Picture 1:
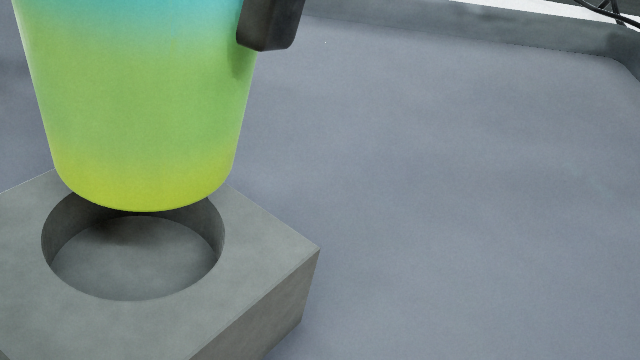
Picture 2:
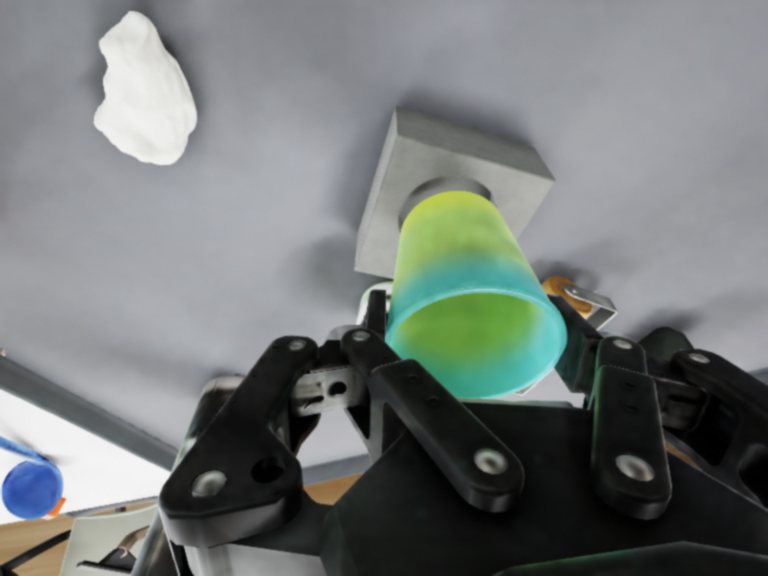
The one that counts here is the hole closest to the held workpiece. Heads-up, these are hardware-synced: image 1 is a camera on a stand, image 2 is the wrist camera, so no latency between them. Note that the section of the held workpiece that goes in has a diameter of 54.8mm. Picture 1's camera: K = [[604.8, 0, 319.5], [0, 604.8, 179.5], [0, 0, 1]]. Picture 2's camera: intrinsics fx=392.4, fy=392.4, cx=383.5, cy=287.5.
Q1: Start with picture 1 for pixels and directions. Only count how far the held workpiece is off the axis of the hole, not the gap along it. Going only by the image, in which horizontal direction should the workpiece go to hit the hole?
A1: Leftward
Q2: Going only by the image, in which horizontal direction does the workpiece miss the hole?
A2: Rightward
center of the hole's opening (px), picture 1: [136, 231]
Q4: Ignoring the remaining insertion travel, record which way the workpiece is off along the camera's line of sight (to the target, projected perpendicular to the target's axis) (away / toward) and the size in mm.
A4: Away, 7 mm
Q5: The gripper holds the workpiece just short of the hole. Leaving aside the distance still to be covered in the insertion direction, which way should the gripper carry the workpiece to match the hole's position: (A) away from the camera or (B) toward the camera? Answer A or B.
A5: B
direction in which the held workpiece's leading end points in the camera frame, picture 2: [0.03, -0.68, 0.73]
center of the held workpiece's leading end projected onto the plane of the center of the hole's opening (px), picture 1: [146, 215]
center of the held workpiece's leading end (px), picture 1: [146, 158]
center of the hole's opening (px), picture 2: [447, 220]
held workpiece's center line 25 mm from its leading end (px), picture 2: [456, 266]
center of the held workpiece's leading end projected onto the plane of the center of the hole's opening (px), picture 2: [446, 209]
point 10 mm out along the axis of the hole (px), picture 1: [136, 208]
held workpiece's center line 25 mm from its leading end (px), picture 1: [146, 86]
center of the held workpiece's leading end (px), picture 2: [451, 234]
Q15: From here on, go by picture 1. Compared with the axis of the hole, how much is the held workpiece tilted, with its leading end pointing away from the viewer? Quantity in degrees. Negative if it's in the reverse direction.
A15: -1
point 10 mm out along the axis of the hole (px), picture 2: [449, 231]
